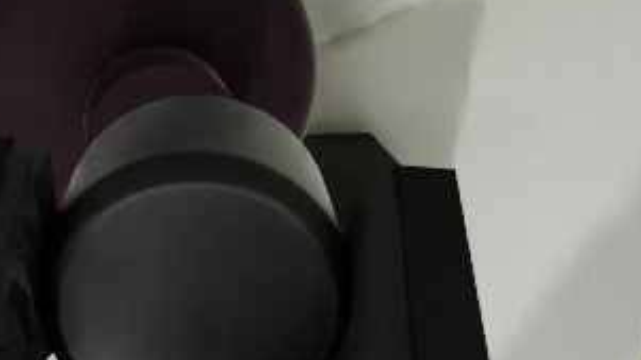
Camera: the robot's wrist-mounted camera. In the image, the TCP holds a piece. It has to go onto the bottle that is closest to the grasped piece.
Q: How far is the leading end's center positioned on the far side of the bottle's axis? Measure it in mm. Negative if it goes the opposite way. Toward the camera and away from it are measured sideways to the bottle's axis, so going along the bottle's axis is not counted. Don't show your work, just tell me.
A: -2
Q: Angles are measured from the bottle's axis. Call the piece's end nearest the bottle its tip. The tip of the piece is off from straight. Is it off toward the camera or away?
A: away
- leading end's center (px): [198, 222]
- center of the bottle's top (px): [166, 142]
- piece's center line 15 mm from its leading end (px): [197, 276]
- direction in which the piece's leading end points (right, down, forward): [-0.03, -0.45, 0.89]
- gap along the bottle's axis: 33 mm
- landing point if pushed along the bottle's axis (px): [166, 133]
